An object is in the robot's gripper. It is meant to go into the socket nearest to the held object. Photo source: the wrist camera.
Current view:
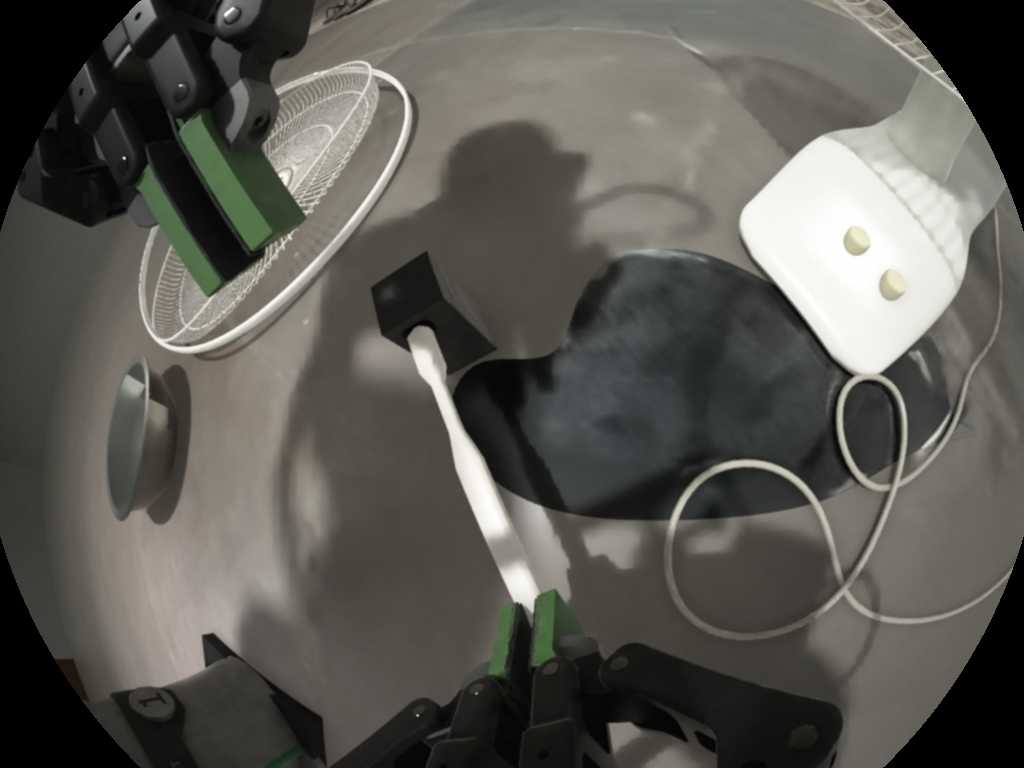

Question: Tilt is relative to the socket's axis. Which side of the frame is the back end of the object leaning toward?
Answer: Right
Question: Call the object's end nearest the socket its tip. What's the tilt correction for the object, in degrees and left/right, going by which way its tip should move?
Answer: 2° right
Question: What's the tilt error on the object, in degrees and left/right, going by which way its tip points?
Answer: 2° left
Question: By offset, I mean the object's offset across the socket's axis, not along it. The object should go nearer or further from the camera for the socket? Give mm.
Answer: Further, 5.6 mm.
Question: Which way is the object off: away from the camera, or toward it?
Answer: toward
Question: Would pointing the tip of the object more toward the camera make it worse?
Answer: No
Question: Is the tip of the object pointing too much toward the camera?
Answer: No
